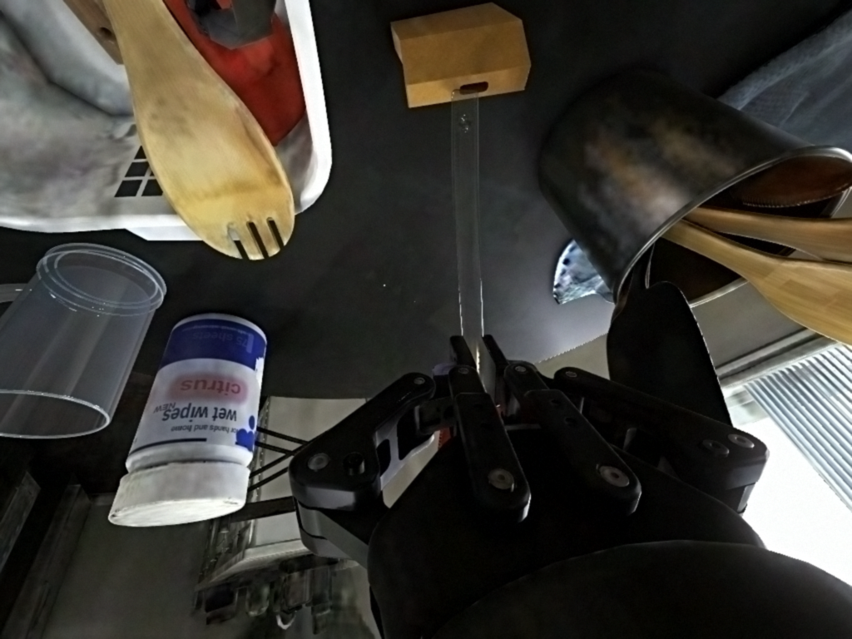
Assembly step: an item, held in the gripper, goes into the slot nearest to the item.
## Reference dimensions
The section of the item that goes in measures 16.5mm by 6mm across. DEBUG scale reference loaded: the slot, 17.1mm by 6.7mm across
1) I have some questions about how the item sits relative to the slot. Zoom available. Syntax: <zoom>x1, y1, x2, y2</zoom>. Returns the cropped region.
<zoom>390, 60, 530, 200</zoom>
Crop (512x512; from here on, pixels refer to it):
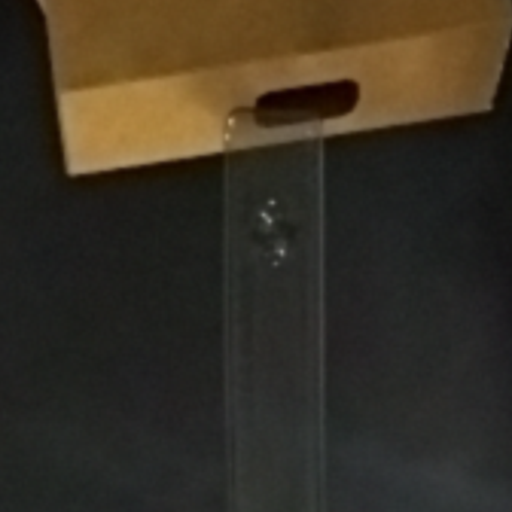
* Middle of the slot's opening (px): [306, 104]
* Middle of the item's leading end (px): [273, 118]
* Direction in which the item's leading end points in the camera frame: [-0.01, -0.99, 0.10]
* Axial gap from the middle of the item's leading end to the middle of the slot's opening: 1 mm
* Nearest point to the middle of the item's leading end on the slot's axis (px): [307, 112]
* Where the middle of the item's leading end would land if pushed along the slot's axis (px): [272, 110]
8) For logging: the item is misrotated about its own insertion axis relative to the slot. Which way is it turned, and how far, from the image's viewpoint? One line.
clockwise 7 degrees
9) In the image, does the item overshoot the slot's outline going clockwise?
Yes.
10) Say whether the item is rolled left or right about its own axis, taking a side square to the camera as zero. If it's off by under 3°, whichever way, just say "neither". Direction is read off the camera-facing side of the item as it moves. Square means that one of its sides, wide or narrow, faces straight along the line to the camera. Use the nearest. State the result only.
Right
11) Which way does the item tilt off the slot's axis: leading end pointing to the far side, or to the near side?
Near side
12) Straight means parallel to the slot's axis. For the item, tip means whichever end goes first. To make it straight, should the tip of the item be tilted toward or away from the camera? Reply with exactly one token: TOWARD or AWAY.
AWAY
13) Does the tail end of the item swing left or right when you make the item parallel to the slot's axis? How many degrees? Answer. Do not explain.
Right, 7°
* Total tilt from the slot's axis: 8°
